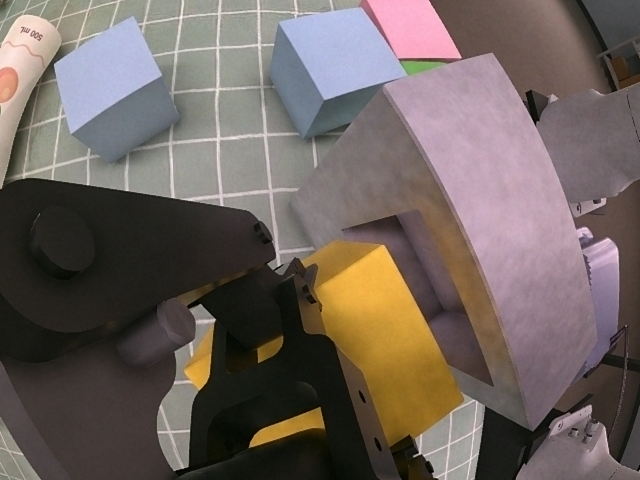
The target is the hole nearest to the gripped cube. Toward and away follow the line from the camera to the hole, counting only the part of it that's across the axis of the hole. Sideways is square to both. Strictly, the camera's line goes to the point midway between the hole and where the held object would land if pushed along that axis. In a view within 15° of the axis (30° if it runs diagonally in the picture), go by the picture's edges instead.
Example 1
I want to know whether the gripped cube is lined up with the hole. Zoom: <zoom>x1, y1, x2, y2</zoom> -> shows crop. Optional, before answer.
<zoom>260, 130, 610, 480</zoom>
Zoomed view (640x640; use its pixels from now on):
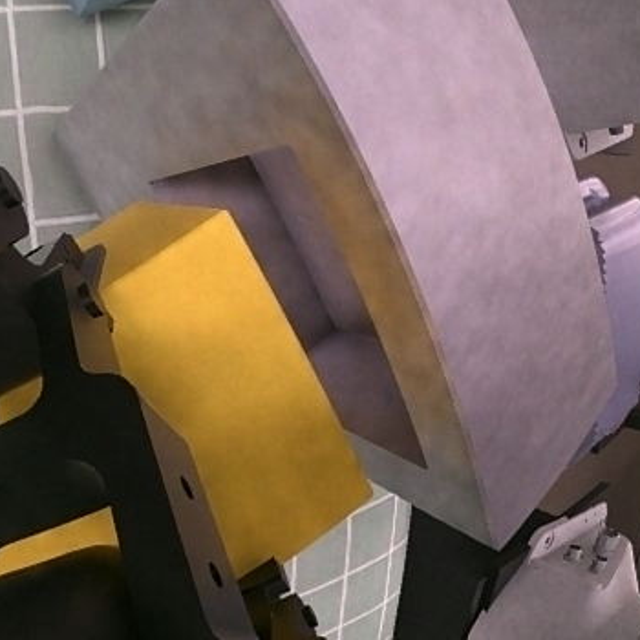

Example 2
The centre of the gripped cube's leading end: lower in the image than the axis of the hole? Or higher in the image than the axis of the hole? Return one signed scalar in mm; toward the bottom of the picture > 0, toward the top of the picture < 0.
1

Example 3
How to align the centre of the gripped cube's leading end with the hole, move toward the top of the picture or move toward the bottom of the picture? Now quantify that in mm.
Up, 1 mm

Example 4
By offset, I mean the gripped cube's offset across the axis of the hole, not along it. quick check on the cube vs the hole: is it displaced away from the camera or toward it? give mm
away from the camera, 7 mm

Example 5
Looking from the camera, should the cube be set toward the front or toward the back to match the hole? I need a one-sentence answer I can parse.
It should be set toward the front.

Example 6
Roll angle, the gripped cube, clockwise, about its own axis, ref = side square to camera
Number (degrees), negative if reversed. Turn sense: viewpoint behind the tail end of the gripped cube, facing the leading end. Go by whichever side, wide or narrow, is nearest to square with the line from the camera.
25

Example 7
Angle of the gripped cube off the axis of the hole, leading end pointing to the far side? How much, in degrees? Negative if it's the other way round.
-6

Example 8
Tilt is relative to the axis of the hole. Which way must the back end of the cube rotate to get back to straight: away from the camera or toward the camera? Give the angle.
Toward the camera, 6°

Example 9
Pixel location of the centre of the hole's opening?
(272,306)

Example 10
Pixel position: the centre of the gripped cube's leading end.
(245,330)

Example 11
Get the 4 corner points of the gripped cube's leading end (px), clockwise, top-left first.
(138,199), (228,207), (378,497), (252,390)

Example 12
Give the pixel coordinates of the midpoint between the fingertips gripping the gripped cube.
(148,403)

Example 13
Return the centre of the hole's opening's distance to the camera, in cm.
12.7 cm

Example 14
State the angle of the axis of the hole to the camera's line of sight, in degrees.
69 degrees

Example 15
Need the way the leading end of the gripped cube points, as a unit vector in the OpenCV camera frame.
[0.84, -0.53, 0.12]

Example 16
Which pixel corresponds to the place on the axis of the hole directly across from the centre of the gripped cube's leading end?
(250,323)

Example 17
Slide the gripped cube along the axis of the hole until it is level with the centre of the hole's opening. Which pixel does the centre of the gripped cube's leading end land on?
(266,314)
